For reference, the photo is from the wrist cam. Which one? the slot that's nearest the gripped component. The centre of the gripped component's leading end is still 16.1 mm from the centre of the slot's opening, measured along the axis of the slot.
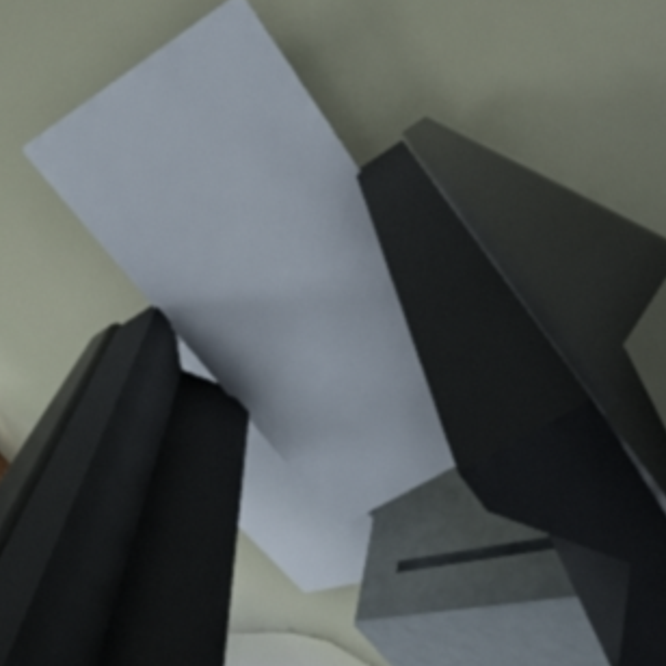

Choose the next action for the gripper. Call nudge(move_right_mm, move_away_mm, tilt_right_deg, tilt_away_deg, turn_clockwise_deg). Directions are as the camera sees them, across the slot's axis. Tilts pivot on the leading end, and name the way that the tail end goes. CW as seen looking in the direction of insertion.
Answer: nudge(-0.1, -2.5, -1, 1, 19)
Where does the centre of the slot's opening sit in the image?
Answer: [490, 552]
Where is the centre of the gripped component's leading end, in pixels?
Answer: [431, 475]
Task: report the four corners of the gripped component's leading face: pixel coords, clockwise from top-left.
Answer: [339, 521], [527, 421], [530, 426], [340, 527]
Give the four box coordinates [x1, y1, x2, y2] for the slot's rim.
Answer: [396, 528, 602, 572]
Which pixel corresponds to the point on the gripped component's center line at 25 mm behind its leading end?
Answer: [345, 360]
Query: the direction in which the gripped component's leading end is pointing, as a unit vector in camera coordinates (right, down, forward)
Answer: [0.55, 0.79, 0.27]
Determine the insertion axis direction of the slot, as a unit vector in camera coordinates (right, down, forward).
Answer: [0.56, 0.78, 0.26]
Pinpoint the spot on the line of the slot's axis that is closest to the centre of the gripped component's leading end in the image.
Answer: [438, 485]
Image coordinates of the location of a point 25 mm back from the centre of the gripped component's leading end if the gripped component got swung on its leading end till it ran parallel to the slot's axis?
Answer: [343, 360]
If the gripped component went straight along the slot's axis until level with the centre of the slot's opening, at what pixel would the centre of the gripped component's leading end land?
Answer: [482, 541]
